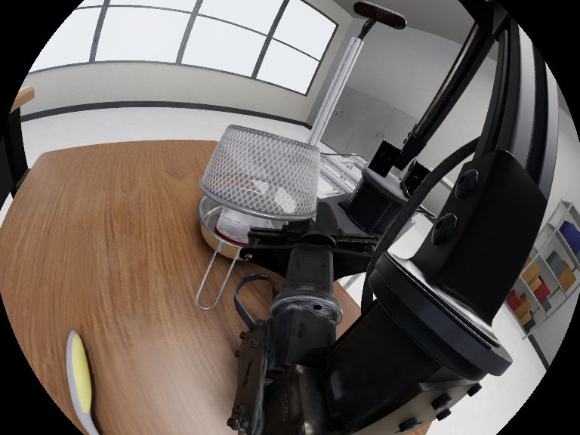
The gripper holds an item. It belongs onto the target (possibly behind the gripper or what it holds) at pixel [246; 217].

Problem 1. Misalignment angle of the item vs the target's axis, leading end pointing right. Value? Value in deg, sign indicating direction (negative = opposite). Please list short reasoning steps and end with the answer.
Leading end at [258, 194]
50 mm back along its center line: [273, 141]
If it were straight, that would be at [276, 145]
The difference has a component of 4.3 px left
At about 1.19 px/mm, that's 4.3 / 1.19 = 3.6 mm
Its upper end leans asin(3.6 / 50) = 4° that way, so its leading end points right
So: 4
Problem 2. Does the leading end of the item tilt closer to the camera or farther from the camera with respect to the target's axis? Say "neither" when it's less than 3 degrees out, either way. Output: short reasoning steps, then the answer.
If it were straight, the item would be seen about 59° from end-on
It's seen about 74° from end-on
Its upper end leans 74 - 59 = 15° farther from the camera, so its leading end points closer to the camera
So: closer
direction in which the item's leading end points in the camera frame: [-0.28, 0.90, 0.34]
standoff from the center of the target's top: 32.2 mm
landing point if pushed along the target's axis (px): [250, 220]
